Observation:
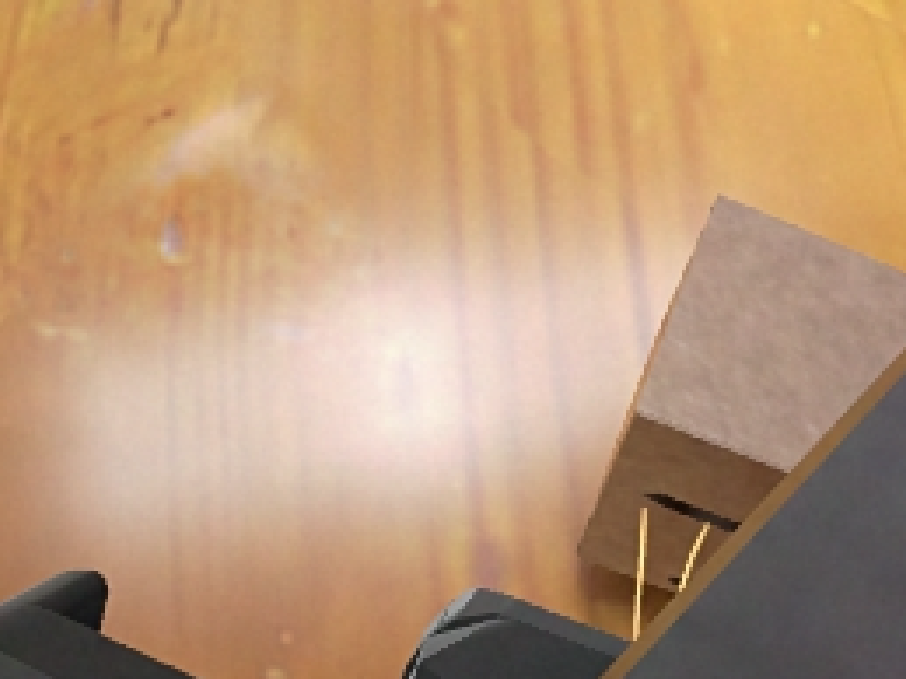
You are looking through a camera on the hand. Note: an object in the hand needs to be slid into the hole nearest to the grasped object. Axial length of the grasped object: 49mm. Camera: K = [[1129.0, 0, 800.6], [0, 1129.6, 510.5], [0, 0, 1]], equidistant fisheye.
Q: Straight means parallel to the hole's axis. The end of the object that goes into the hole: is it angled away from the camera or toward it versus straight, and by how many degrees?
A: Away from the camera, 6°
